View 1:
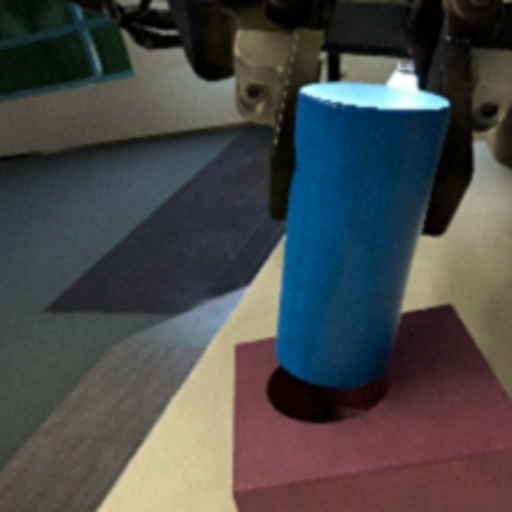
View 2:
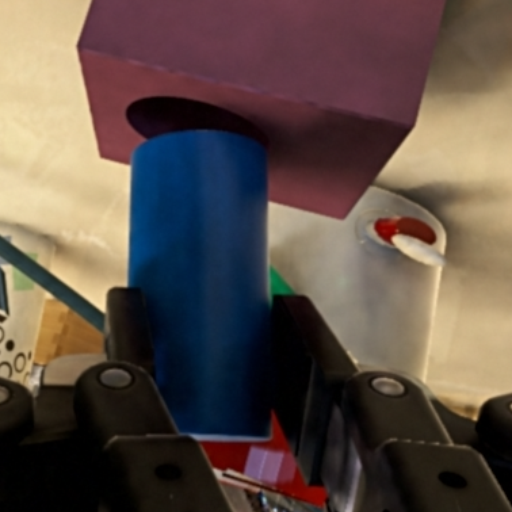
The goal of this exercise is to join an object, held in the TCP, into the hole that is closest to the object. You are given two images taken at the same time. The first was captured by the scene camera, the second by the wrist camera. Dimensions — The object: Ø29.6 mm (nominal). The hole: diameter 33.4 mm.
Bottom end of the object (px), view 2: (198, 155)
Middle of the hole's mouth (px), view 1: (327, 380)
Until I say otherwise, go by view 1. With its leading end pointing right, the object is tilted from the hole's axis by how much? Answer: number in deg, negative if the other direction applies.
-15
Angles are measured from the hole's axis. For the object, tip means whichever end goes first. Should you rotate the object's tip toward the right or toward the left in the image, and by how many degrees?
Toward the right, 15°
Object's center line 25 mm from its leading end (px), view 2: (197, 266)
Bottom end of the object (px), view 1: (331, 355)
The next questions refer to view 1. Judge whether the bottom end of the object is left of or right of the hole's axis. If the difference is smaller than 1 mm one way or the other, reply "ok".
Right
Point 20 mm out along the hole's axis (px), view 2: (172, 214)
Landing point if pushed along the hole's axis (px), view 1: (334, 374)
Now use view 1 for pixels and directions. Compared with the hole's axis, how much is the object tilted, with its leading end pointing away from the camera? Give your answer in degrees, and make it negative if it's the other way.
-1
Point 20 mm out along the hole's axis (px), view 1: (317, 316)
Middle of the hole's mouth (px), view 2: (196, 132)
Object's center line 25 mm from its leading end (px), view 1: (346, 266)
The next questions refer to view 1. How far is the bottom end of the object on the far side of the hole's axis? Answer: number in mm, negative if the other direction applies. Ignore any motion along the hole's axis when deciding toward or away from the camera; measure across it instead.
2.4
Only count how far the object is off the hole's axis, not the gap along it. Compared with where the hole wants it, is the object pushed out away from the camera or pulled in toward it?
Pushed out
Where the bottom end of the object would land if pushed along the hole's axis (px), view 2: (205, 130)
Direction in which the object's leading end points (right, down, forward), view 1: [-0.06, 0.79, 0.61]
